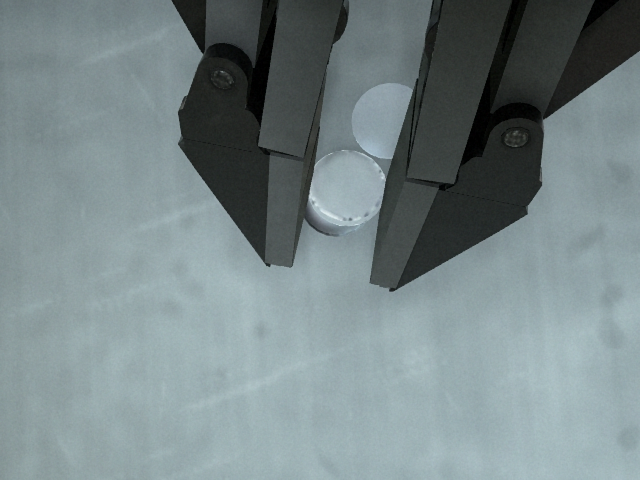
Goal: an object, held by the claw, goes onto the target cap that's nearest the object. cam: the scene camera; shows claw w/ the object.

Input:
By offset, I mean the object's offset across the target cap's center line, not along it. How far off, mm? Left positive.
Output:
-2.5 mm
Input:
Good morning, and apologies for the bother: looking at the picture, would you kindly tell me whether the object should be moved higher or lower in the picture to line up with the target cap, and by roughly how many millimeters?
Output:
Lower, by 1.5 mm
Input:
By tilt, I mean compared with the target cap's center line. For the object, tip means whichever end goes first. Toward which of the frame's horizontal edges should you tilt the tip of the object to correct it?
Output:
Toward the top edge
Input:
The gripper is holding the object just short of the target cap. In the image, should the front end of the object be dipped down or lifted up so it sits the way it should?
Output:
up
